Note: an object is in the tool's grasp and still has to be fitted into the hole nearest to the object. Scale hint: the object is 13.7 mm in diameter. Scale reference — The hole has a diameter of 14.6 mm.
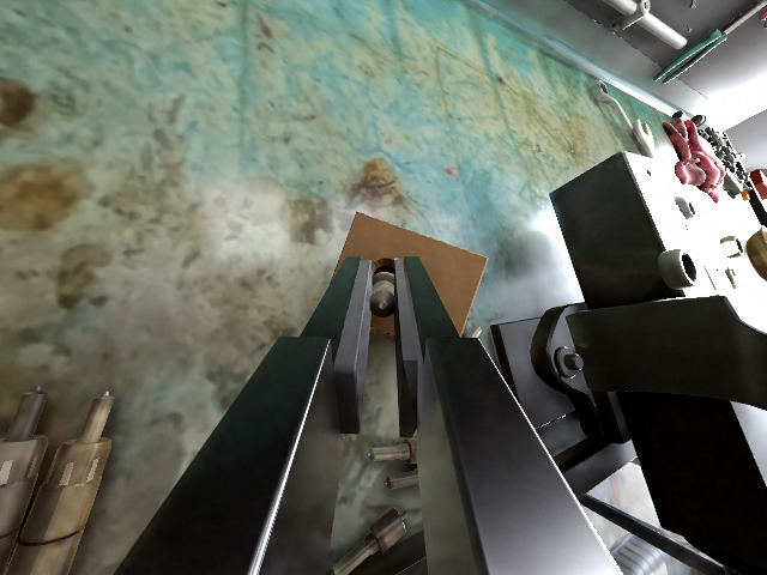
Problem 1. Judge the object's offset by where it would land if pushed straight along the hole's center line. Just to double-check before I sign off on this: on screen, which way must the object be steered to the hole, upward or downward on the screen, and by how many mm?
Upward, 6.1 mm
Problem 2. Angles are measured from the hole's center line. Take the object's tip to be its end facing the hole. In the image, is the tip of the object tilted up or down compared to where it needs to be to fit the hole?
up
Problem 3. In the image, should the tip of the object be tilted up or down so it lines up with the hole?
down
